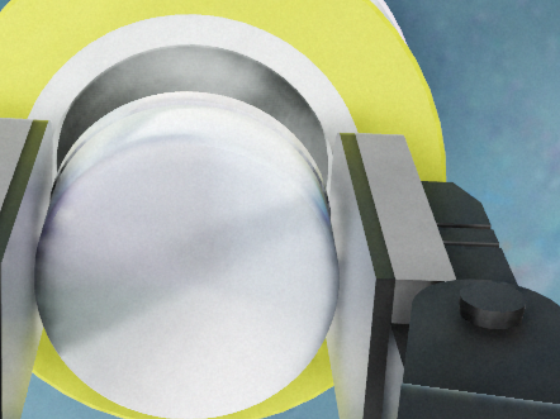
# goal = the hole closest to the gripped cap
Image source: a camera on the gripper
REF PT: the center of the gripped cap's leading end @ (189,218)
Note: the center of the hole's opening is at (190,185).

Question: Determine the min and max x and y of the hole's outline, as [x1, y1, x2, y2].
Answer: [45, 44, 335, 322]

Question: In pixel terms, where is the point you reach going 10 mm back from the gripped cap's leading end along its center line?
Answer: (187,252)

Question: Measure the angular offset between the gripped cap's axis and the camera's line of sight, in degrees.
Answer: 21

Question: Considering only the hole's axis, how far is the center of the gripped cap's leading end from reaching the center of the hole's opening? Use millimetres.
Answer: Unclear from nearly end-on: probably 0 to 14 mm. A look from the side would settle it.

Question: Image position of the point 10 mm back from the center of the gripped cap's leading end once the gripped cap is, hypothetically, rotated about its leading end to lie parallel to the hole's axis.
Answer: (187,238)

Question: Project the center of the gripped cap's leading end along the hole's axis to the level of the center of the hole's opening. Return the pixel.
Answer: (190,213)

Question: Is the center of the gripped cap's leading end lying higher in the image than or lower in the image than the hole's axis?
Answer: Lower

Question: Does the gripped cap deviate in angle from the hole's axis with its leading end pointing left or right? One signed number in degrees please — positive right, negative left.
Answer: 0

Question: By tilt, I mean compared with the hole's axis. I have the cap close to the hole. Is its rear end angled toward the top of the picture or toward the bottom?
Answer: Bottom
